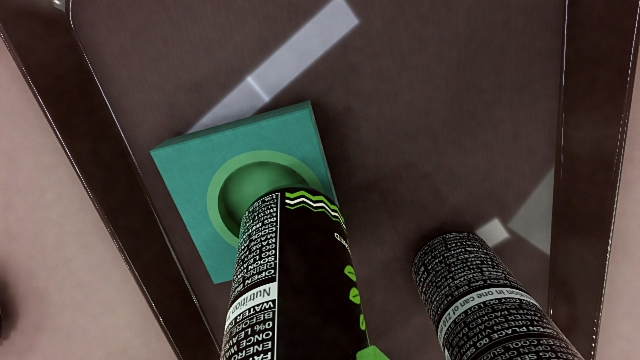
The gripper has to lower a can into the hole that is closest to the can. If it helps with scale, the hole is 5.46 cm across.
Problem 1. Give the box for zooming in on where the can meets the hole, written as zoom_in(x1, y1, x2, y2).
zoom_in(170, 70, 460, 360)
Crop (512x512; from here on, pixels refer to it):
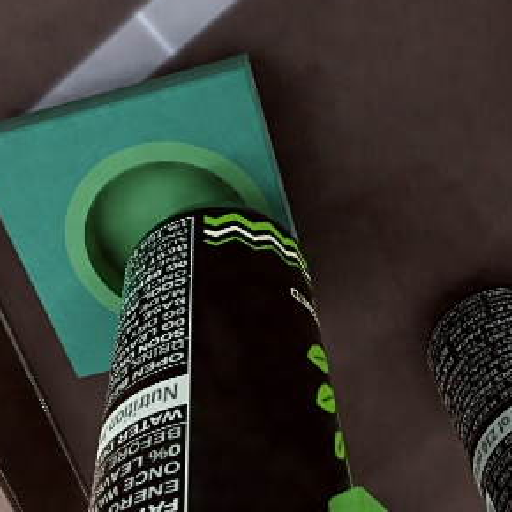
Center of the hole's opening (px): (171, 242)
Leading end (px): (217, 256)
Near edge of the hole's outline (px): (185, 162)
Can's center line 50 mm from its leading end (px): (220, 397)
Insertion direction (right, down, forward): [-0.01, -0.39, 0.92]
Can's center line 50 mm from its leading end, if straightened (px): (203, 362)
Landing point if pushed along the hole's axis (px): (218, 243)
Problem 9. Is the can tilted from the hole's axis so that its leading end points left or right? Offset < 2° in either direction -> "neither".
Left
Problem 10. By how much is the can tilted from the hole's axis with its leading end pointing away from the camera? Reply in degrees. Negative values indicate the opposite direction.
-12
